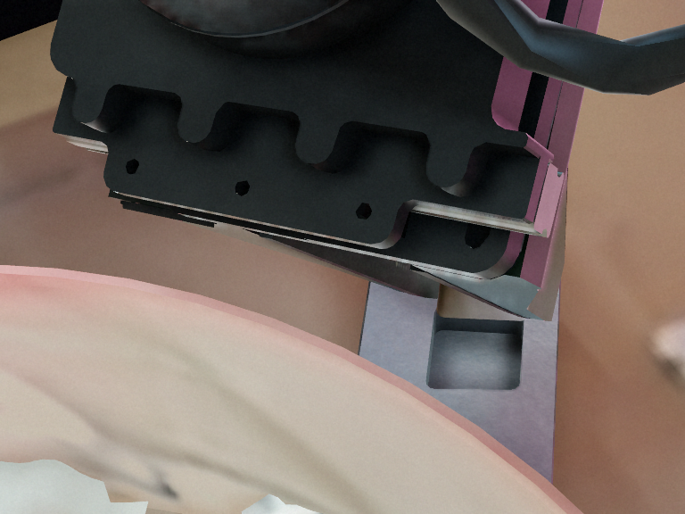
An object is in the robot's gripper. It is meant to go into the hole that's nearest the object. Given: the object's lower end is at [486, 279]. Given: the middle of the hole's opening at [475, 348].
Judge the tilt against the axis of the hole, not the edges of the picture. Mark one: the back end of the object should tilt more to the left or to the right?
left
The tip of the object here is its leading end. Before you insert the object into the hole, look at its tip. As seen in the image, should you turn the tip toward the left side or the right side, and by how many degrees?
The right side, 4 degrees
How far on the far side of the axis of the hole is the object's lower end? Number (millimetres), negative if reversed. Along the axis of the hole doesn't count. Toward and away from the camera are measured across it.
3.6
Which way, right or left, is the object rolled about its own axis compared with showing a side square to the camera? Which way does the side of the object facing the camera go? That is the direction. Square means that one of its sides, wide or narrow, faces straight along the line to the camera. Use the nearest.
right
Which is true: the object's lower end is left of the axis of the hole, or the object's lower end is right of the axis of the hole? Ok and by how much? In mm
right, 1.5 mm
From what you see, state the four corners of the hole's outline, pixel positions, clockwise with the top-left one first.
[434, 303], [524, 310], [519, 395], [425, 387]
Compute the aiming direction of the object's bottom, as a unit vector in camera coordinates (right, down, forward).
[-0.02, 0.63, 0.78]
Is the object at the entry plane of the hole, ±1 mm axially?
no
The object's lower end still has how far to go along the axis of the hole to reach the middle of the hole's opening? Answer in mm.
19.6 mm
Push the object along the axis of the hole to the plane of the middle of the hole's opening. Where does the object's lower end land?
[483, 335]
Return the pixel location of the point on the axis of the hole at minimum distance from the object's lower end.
[478, 292]
